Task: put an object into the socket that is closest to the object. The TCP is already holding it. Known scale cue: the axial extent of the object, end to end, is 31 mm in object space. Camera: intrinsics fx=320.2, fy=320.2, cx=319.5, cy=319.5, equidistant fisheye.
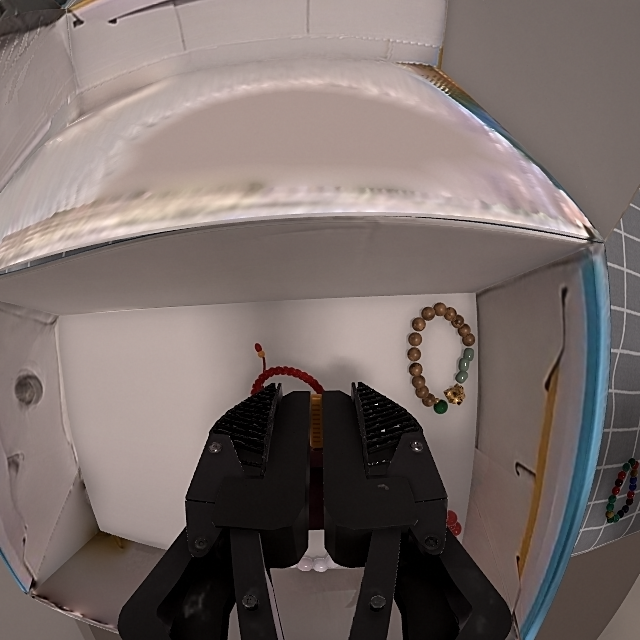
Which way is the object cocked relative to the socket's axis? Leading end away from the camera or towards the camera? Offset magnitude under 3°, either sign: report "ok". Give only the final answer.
away
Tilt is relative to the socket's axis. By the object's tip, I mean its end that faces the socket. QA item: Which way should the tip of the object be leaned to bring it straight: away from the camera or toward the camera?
The tip should be leaned 12.3° toward the camera.
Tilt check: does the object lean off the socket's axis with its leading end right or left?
left
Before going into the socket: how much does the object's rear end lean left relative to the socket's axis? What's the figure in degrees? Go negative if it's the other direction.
-4.2
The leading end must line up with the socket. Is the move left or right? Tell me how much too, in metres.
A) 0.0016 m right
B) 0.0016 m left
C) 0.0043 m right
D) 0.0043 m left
A
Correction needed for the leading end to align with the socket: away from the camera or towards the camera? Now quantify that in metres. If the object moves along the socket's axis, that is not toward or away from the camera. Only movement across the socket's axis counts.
0.0019 m towards
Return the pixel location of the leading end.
(317, 447)
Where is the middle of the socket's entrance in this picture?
(320, 449)
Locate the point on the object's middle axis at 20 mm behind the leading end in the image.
(316, 413)
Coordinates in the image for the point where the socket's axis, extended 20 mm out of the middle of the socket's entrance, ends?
(316, 412)
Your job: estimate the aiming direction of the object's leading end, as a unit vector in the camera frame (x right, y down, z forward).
[0.02, 0.99, 0.15]
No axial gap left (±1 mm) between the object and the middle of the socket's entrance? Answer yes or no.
yes
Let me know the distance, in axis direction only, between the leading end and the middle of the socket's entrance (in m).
0.0006
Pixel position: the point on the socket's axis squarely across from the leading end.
(320, 447)
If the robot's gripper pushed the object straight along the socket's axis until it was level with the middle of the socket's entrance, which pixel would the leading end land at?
(317, 448)
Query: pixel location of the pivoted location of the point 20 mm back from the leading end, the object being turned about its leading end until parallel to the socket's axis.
(313, 411)
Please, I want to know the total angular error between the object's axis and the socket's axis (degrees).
13.0
